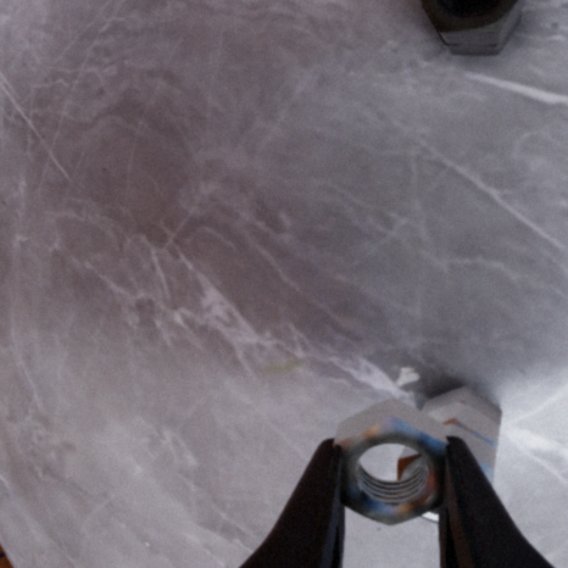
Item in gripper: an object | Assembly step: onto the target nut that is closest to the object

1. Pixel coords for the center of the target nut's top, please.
(442,490)
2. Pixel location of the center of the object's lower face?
(391,449)
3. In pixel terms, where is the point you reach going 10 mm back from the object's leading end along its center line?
(391,472)
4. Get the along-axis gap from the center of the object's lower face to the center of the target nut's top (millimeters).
8.8 mm
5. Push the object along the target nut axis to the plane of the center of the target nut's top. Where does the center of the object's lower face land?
(400,431)
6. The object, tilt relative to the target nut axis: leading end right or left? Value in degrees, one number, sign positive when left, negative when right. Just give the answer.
14
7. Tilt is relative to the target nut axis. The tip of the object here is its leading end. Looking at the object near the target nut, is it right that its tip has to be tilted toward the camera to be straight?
Yes
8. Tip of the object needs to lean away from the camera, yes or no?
No
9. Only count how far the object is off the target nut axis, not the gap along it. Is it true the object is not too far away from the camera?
Yes
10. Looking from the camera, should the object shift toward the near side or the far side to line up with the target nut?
Far side
